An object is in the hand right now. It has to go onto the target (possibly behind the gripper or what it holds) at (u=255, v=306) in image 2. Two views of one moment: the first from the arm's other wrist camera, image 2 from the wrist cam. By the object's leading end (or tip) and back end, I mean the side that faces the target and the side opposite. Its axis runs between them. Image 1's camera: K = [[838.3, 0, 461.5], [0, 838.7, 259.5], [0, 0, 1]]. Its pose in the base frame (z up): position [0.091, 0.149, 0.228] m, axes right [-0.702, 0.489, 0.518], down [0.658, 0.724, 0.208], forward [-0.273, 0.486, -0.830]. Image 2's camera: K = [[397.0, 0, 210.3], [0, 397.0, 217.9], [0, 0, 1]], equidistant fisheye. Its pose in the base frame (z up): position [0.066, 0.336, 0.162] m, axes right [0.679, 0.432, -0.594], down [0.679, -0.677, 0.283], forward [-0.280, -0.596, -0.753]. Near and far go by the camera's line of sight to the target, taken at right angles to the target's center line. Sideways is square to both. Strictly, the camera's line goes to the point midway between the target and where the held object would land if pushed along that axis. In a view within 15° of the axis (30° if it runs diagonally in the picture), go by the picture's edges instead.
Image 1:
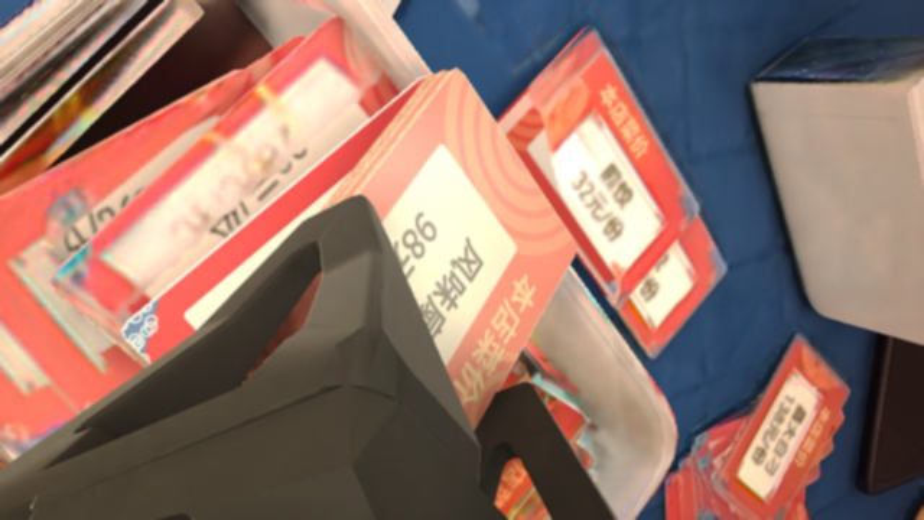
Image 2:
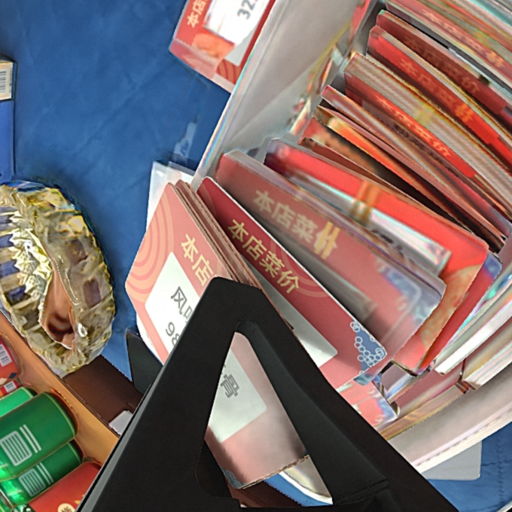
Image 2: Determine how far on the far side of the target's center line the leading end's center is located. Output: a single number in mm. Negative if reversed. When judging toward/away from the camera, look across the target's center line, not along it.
-1.2
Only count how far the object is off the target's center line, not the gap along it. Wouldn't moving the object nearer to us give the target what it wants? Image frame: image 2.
No
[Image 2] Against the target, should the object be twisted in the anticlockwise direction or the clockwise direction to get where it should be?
clockwise
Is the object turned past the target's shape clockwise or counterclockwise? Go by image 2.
counterclockwise
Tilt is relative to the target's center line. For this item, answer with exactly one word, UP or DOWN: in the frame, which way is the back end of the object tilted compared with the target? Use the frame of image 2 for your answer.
UP
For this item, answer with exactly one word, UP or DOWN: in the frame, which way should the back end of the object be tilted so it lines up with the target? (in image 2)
DOWN
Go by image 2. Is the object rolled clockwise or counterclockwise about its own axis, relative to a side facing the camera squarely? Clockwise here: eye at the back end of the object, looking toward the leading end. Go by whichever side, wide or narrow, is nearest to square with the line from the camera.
counterclockwise
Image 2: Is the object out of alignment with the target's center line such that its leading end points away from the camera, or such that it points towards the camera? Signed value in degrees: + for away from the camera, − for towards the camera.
-2.4
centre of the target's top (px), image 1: [351, 280]
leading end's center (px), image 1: [398, 312]
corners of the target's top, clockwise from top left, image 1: [113, 330], [427, 68], [534, 242], [275, 490]
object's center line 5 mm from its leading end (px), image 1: [414, 313]
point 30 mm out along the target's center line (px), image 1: [411, 314]
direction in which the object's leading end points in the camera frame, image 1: [-0.70, 0.02, 0.71]
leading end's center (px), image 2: [220, 338]
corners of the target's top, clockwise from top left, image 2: [205, 172], [390, 354], [295, 415], [152, 265]
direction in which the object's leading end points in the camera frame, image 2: [0.79, -0.07, 0.62]
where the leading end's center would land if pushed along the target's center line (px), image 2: [257, 305]
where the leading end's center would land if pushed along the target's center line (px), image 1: [352, 286]
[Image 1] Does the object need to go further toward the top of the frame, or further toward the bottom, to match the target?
Further toward the top
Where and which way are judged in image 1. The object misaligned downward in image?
Yes
